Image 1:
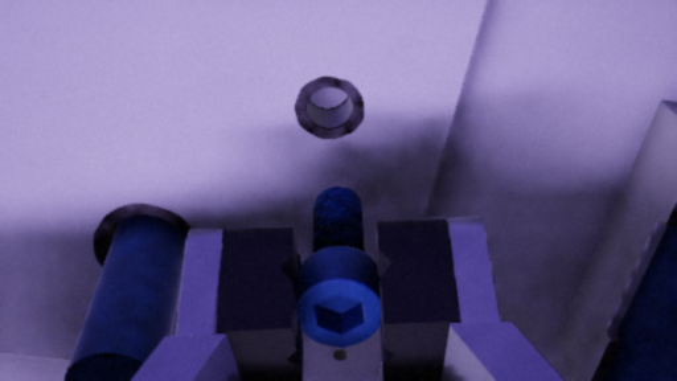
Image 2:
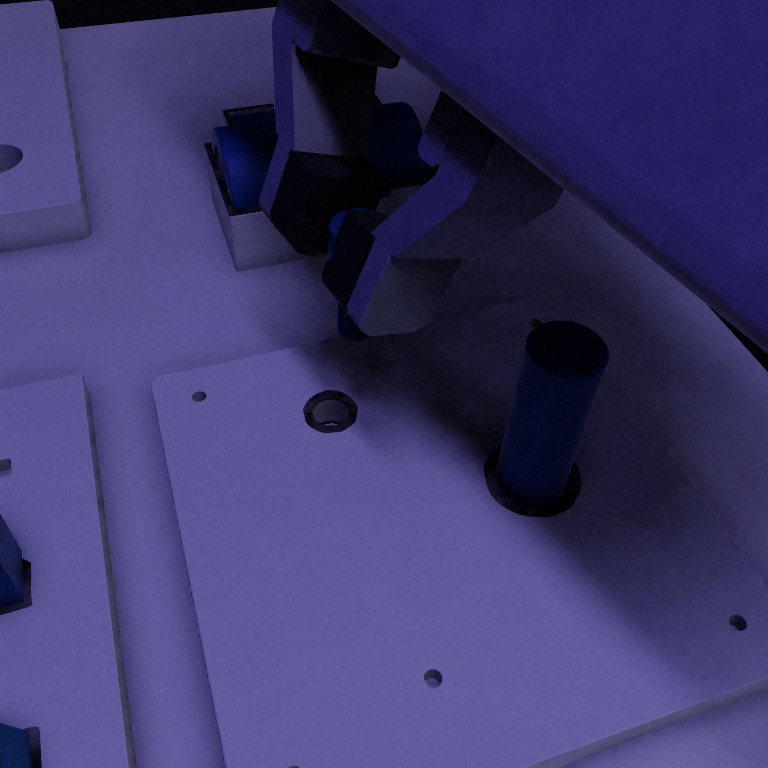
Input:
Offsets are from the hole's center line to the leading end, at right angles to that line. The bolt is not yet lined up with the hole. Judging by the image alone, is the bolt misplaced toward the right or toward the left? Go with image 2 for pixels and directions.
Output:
Toward the right
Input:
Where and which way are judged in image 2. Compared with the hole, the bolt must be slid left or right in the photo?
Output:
Left
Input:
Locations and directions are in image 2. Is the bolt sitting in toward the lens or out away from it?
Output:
out
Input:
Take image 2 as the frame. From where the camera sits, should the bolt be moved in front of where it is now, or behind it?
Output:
in front
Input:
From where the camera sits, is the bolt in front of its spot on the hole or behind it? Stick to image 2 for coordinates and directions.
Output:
behind
